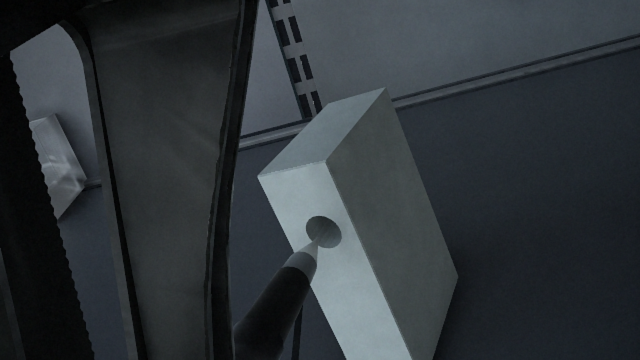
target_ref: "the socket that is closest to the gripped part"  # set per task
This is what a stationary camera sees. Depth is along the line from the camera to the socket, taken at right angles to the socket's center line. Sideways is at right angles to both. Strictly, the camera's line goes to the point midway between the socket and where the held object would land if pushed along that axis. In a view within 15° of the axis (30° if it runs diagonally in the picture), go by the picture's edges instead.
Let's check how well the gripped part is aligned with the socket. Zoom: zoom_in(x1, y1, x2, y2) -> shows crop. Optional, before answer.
zoom_in(220, 180, 360, 320)
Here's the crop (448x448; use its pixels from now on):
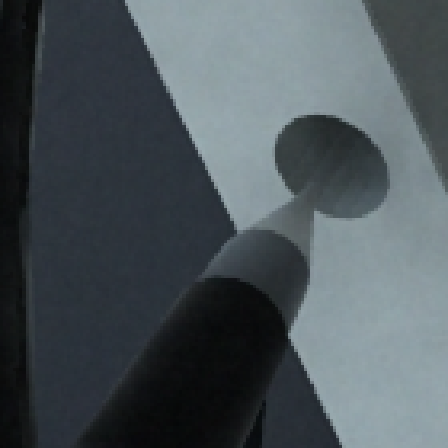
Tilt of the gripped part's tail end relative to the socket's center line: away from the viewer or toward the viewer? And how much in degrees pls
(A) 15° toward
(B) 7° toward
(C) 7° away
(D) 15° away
A
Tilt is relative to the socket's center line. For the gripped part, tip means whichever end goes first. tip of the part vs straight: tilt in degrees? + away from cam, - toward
+15°
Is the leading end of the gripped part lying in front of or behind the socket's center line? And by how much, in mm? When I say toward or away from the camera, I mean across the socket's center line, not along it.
0.4 mm behind
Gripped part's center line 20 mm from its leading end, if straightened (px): (203, 348)
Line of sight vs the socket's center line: 42°
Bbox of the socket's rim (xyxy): [274, 114, 389, 218]
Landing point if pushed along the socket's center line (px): (326, 168)
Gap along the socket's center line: 2.7 mm
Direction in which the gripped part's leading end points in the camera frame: [0.23, -0.31, 0.92]
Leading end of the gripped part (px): (313, 187)
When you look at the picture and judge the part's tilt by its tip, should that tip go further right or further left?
The tip should go further right.
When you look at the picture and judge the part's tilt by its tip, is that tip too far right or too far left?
The tip is too far left.
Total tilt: 15°
